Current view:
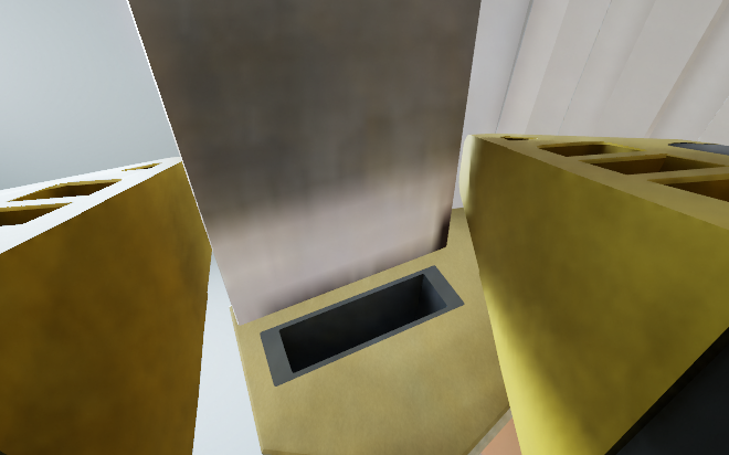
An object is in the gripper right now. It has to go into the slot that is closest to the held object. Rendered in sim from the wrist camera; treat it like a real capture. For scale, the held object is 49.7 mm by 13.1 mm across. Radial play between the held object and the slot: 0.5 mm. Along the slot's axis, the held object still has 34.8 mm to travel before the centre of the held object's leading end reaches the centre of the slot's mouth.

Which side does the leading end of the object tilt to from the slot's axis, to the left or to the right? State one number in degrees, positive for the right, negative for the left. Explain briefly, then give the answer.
Leading end at [341, 264]
50 mm back along its center line: [322, 31]
If it were straight, that would be at [329, 41]
The difference has a component of 8.7 px to the left
At about 6.76 px/mm, that's 8.7 / 6.76 = 1.3 mm
Its tail end leans asin(1.3 / 50) = 1° that way, so its leading end points to the right
Answer: +1
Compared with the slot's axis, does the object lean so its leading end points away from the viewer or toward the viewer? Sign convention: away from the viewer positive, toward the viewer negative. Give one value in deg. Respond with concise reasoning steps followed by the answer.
If it were straight, the object would be seen about 39° from end-on
It's seen about 45° from end-on
Its tail end leans 45 - 39 = 6° away from the viewer, so its leading end points toward the viewer
Answer: -6
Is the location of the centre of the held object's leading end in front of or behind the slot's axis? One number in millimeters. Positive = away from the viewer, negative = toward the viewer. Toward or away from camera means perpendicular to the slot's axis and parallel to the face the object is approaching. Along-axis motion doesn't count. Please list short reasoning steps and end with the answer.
Leading end at [341, 264], slot at [365, 318]
Gap along the axis ≈ 34.8 mm
Pushed straight in, it lands at [345, 340]
Its miss has a component of 21.8 px toward the viewer
Scale that way ≈ 3.08 px/mm
Offset = 21.8 / 3.08 = 7.1 mm
Answer: -7.1
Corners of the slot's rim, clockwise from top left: [278, 330], [423, 273], [448, 306], [292, 373]
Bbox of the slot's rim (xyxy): [278, 273, 448, 373]
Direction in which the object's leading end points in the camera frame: [0.04, 0.82, 0.57]
